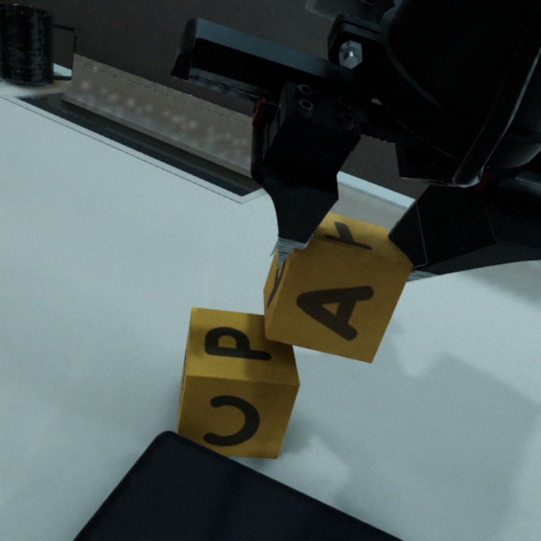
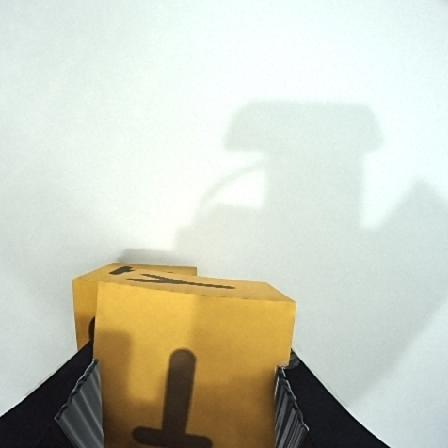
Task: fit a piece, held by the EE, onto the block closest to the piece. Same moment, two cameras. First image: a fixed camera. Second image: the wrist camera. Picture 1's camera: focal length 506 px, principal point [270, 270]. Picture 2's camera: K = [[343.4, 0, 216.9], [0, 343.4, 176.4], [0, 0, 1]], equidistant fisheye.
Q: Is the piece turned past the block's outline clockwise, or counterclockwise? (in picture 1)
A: clockwise
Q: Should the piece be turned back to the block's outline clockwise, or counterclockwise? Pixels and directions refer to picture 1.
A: counterclockwise
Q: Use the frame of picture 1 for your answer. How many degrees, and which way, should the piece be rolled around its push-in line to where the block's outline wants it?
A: 5° counterclockwise.
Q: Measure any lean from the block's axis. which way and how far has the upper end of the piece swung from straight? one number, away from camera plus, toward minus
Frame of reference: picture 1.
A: +8°
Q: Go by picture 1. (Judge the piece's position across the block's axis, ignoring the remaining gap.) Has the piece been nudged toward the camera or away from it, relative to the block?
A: Away from it
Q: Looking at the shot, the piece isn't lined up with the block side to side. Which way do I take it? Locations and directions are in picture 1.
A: Left
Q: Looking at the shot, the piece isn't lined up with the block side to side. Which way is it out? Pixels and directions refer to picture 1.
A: Right
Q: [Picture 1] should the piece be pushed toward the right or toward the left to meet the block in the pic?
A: toward the left
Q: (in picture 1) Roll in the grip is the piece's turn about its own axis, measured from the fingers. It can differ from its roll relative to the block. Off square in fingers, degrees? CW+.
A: +6°
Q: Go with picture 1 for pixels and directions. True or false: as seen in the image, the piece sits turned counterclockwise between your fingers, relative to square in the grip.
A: False
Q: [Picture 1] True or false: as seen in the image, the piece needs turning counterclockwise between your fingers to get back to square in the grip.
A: True
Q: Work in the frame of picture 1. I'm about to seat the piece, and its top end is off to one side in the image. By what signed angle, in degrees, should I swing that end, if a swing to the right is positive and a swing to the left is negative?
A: -4°
